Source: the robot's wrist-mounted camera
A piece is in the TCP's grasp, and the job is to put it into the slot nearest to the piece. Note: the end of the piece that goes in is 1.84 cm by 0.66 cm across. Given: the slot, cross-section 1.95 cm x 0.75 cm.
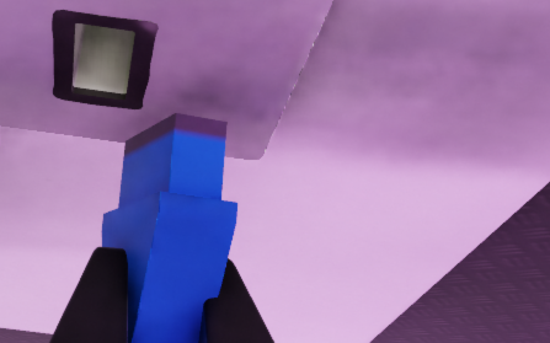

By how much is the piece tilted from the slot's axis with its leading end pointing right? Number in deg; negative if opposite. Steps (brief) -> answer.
Leading end at (173, 131)
20 mm back along its center line: (159, 295)
If it were straight, that would be at (154, 289)
The difference has a component of 6.3 px right
At about 8.56 px/mm, that's 6.3 / 8.56 = 0.7 mm
Its rear end leans asin(0.7 / 20) = 2° that way, so its leading end points left
Final answer: -2
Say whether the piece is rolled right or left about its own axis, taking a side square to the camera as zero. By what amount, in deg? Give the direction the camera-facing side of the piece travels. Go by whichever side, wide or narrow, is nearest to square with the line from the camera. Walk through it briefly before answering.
Across its leading end, its midline runs from (148, 127) to (197, 136)
Square to the camera, that would run from (147, 129) to (199, 134)
So it's rolled about 20° right
Final answer: Right, 20°
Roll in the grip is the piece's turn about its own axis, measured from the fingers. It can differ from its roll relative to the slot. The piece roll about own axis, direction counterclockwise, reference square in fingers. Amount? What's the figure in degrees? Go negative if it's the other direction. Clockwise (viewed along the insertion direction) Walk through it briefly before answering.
Across its leading end, its midline runs from (148, 127) to (197, 136)
Square in the fingers, that would run from (147, 129) to (199, 134)
So it's rolled about 14° clockwise
Final answer: -14
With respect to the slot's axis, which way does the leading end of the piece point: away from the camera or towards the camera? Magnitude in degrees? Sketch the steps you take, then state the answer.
If it were straight, the piece would be seen about 66° from end-on
It's seen about 77° from end-on
Its rear end leans 77 - 66 = 11° away from the camera, so its leading end points towards the camera
Final answer: Towards, 11°
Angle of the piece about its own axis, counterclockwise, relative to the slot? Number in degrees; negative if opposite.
-16
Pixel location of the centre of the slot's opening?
(101, 64)
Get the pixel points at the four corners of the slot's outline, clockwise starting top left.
(73, 22), (136, 31), (126, 100), (70, 93)
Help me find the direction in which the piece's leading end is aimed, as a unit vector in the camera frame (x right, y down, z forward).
[0.07, -0.95, 0.31]
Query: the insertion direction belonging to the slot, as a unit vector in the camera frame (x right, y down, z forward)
[0.09, -0.87, 0.48]
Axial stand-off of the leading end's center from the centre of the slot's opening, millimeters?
8.2 mm
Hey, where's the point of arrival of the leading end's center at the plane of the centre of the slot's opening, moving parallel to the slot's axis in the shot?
(180, 73)
